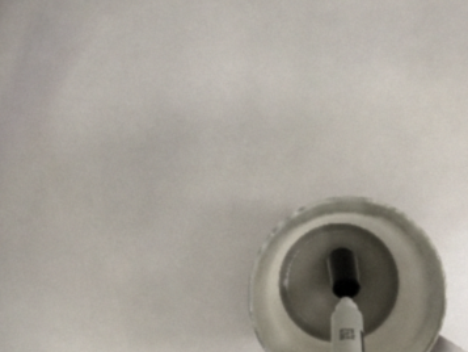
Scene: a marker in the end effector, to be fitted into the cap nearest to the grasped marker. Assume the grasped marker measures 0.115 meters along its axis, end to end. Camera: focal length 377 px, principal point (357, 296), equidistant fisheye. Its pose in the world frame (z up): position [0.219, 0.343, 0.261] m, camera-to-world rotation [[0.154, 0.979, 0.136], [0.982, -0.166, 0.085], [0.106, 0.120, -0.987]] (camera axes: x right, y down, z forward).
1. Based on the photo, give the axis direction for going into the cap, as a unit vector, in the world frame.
[-0.51, 0.07, -0.86]
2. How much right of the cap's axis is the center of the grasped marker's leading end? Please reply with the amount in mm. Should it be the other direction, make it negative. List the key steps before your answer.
Leading end at (346, 294), cap at (346, 288)
Gap along the axis ≈ 6.4 mm
Pushed straight in, it lands at (346, 288)
Its miss has a component of 0.1 px left
Scale that way ≈ 1.69 px/mm
Offset = 0.1 / 1.69 = 0.1 mm
So: -0.1
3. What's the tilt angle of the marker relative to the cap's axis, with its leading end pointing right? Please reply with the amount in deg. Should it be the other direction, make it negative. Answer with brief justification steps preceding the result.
Leading end at (346, 294)
30 mm back along its center line: (348, 331)
If it were straight, that would be at (351, 330)
The difference has a component of 3.2 px left
At about 1.93 px/mm, that's 3.2 / 1.93 = 1.7 mm
Its rear end leans asin(1.7 / 30) = 3° that way, so its leading end points right
So: +3
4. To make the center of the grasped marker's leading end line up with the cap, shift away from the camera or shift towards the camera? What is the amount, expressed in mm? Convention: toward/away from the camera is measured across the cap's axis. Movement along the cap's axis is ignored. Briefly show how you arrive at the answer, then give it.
Leading end at (346, 294), cap at (346, 288)
Gap along the axis ≈ 6.4 mm
Pushed straight in, it lands at (346, 288)
Its miss has a component of 0.4 px towards the camera
Scale that way ≈ 1.35 px/mm
Offset = 0.4 / 1.35 = 0.3 mm
So: away, 0.3 mm
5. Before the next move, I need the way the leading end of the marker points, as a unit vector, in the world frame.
[-0.53, 0.13, -0.84]
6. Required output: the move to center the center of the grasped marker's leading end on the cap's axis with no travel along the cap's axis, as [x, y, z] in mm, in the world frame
[0.3, 0.0, -0.1]
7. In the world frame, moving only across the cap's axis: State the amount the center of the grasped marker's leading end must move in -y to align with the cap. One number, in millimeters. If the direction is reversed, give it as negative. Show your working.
Move right ≈ 0.0 mm, along [0.04, 1.00, 0.06]
Move away from the camera ≈ 0.3 mm, along [0.86, 0.00, -0.51]
y: 0.0 × 1.0 + 0.3 × 0.0 = 0.0 mm
So: 0.0
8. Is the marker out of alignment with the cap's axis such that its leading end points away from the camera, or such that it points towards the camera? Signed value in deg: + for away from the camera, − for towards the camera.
-1
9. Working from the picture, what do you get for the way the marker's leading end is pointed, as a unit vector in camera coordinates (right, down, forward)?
[-0.05, -0.64, 0.77]
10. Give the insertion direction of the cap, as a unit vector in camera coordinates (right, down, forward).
[-0.10, -0.62, 0.78]
